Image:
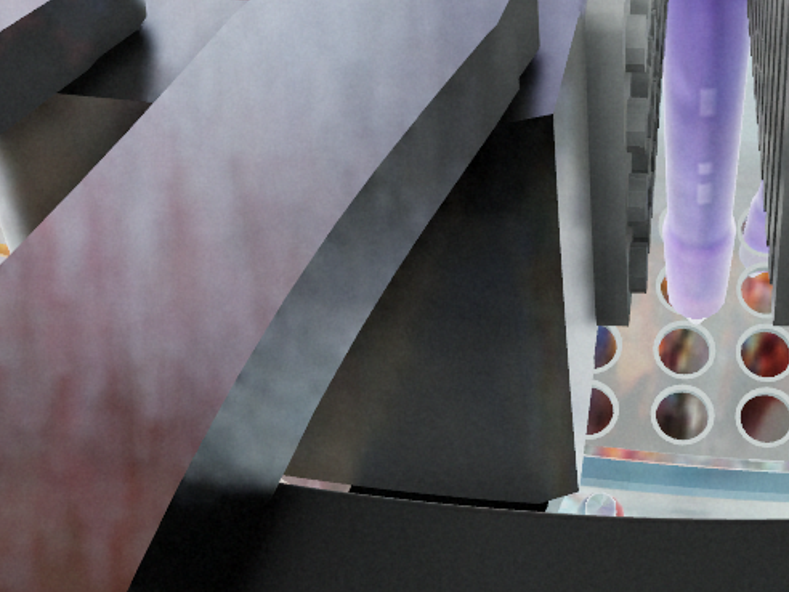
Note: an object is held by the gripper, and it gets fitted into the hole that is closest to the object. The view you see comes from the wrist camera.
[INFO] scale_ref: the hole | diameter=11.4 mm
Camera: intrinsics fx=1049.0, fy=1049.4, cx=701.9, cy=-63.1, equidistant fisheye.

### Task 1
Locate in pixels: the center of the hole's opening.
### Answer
(684, 349)
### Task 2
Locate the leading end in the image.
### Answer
(695, 321)
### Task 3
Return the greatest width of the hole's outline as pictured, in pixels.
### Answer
52 px
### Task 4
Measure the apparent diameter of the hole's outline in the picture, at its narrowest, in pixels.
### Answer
49 px
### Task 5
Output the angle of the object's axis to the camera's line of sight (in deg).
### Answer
19°
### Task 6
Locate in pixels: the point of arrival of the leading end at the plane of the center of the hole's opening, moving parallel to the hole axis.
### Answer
(684, 363)
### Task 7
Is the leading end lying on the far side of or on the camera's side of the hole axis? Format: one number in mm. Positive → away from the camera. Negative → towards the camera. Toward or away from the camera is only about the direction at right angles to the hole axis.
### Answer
-3.1
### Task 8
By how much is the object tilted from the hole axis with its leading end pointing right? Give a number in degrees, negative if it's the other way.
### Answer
+4
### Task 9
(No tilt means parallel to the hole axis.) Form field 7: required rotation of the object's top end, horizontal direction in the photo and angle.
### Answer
Right, 4°
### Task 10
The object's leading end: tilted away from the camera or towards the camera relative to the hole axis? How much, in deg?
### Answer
towards, 1°
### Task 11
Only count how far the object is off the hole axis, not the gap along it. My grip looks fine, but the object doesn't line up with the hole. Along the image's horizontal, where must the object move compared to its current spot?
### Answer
To the left of it.
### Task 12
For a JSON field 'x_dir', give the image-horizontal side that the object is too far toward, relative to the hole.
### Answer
right
